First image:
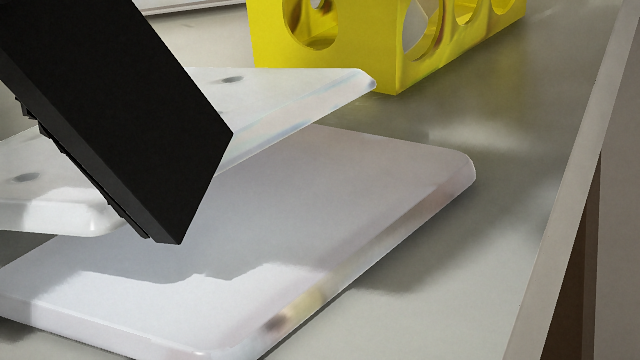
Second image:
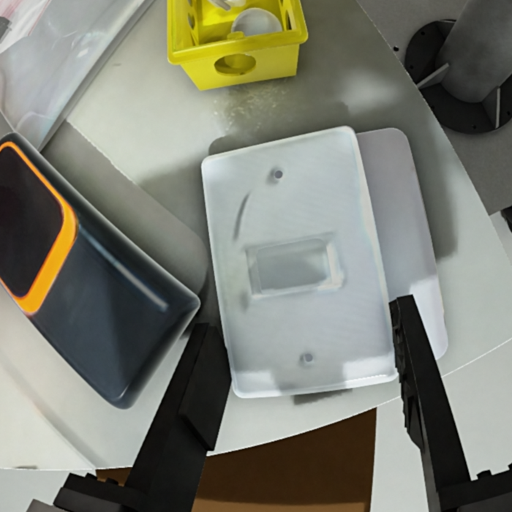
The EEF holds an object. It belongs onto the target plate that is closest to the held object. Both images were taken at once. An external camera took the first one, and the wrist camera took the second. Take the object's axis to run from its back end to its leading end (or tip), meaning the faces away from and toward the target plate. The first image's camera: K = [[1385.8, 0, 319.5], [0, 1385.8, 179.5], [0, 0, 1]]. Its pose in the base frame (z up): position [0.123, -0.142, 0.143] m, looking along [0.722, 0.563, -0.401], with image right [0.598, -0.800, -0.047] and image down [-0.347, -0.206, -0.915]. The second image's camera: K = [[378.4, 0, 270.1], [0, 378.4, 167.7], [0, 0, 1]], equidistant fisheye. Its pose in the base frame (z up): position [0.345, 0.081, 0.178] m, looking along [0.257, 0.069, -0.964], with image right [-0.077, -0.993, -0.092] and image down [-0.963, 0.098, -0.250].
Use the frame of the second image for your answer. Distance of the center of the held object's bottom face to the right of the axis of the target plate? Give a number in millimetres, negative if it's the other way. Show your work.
Leading end at (295, 265), target plate at (363, 255)
Gap along the axis ≈ 10.3 mm
Pushed straight on, it lands at (295, 265)
Its miss has a component of 67.7 px left
Scale that way ≈ 2.22 px/mm
Offset = 67.7 / 2.22 = 30.5 mm
Answer: -30.5
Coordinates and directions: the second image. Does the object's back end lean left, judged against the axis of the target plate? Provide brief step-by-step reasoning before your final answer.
Leading end at (295, 265)
10 mm back along its center line: (290, 265)
If it were straight, that would be at (294, 265)
The difference has a component of 3.7 px left
At about 2.53 px/mm, that's 3.7 / 2.53 = 1.5 mm
Its back end leans asin(1.5 / 10) = 9° that way, so its leading end points right
Answer: Yes
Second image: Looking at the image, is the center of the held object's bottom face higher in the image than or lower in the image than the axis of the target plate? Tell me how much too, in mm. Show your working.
Leading end at (295, 265), target plate at (363, 255)
Gap along the axis ≈ 10.3 mm
Pushed straight on, it lands at (295, 265)
Its miss has a component of 8.3 px toward the bottom of the picture
Scale that way ≈ 2.21 px/mm
Offset = 8.3 / 2.21 = 3.8 mm
Answer: Lower, 3.8 mm
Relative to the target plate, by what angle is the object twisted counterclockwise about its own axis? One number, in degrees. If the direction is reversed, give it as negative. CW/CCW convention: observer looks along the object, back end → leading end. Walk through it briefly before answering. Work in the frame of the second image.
Across its leading end, its midline runs from (275, 142) to (315, 390)
Matched to the target plate, that would run from (274, 142) to (315, 390)
So it's rolled about 0°
Answer: 0
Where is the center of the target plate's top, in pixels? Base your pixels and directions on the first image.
(246, 212)
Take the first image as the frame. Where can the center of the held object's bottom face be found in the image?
(143, 148)
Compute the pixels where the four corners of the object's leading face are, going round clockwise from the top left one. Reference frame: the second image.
(202, 159), (353, 124), (400, 377), (234, 396)
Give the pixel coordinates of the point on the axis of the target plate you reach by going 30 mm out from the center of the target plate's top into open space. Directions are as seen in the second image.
(375, 253)
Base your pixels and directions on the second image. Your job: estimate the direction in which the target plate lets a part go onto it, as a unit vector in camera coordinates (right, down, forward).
[0.09, 0.25, 0.96]
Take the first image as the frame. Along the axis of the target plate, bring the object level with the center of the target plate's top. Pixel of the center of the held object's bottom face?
(147, 187)
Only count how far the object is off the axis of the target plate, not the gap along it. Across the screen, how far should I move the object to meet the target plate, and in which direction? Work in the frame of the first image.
23.1 mm to the right
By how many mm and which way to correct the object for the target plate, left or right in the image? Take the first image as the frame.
23.1 mm right
